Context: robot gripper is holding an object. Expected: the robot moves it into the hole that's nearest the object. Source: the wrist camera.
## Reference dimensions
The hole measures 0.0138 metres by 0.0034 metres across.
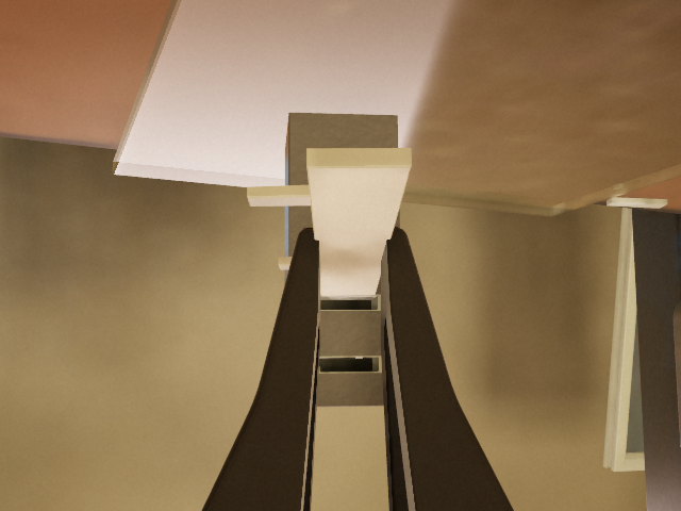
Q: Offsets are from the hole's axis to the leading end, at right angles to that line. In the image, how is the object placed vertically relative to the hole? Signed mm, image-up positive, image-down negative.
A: +3 mm

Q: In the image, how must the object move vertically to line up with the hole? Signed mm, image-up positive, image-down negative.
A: -3 mm

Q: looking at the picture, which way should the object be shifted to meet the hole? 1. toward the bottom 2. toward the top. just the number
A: 1

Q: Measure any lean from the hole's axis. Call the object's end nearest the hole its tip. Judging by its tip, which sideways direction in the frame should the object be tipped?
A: Left

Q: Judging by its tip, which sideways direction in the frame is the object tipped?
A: Right

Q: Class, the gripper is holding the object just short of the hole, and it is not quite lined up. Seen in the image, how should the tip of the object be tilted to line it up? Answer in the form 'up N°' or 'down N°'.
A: up 4.8°

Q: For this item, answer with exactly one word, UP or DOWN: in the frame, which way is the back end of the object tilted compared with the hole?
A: UP
